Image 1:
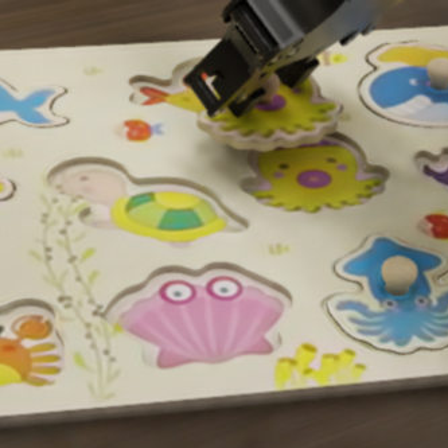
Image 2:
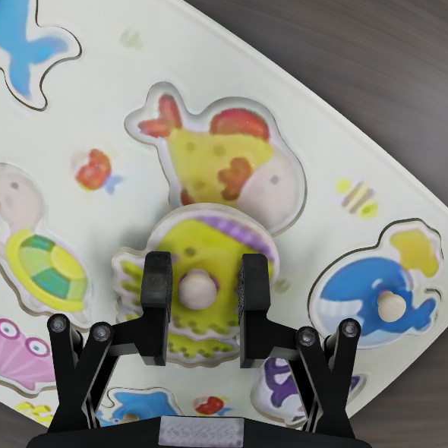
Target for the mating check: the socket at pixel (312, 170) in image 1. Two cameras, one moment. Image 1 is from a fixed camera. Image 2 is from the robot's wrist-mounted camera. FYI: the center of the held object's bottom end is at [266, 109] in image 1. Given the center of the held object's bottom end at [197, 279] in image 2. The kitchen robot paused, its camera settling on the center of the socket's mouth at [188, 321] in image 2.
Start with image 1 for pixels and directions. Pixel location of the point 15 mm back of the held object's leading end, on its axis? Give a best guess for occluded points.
[269, 79]

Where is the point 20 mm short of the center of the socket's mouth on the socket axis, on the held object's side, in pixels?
[316, 129]

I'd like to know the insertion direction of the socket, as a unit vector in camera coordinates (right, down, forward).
[-0.05, 0.76, 0.65]

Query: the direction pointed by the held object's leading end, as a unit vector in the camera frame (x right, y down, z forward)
[-0.07, 0.71, 0.70]

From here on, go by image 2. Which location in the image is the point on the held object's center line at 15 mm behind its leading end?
[196, 306]

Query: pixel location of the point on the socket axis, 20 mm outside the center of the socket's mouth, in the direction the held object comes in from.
[187, 353]

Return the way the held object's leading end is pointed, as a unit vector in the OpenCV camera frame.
[0.05, -0.30, 0.95]

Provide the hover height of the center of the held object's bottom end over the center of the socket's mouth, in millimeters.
13 mm

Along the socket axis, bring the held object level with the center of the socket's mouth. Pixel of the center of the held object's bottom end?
[196, 262]

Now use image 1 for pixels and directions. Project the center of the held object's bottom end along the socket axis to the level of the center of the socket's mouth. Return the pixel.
[264, 135]

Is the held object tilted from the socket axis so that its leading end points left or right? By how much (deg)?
left, 1.4 deg

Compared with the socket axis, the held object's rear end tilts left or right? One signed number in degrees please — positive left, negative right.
-1.4

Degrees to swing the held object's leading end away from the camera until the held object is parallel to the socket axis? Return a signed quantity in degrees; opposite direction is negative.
-3.5

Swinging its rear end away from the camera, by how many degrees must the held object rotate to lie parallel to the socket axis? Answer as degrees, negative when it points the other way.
3.5

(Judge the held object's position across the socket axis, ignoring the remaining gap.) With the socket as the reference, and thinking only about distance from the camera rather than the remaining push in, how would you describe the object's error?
Further from the camera than the target

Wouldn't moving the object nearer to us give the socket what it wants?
Yes

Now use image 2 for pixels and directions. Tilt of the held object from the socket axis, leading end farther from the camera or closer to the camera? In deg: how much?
closer, 3.3 deg

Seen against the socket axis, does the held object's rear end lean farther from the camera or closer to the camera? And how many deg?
farther, 3.3 deg
